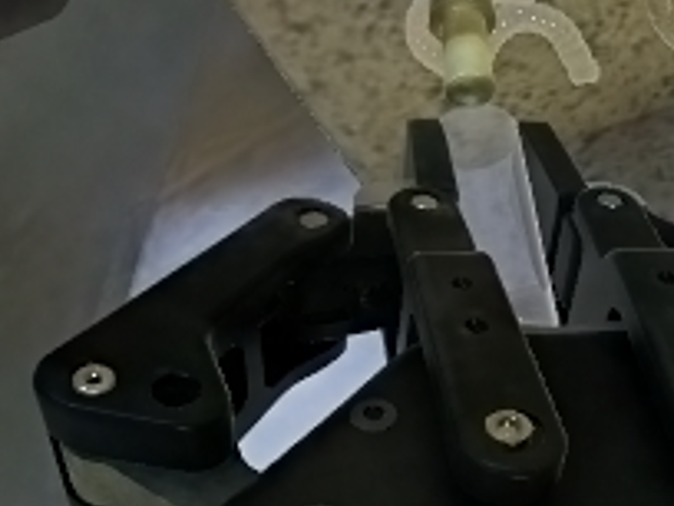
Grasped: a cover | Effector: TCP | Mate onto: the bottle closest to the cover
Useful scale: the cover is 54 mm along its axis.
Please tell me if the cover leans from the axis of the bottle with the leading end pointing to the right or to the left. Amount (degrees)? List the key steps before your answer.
Leading end at (473, 138)
30 mm back along its center line: (490, 241)
If it were straight, that would be at (481, 244)
The difference has a component of 9.2 px to the right
At about 4.98 px/mm, that's 9.2 / 4.98 = 1.8 mm
Its rear end leans asin(1.8 / 30) = 3° that way, so its leading end points to the left
Answer: Left, 3 degrees
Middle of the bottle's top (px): (470, 93)
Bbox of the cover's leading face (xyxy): [426, 104, 519, 170]
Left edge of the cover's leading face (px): (426, 144)
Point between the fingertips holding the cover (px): (473, 160)
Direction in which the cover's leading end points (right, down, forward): [0.00, -0.61, 0.79]
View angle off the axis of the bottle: 42 degrees
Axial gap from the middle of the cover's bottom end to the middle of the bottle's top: 13.3 mm
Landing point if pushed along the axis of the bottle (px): (469, 99)
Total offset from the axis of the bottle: 1.9 mm
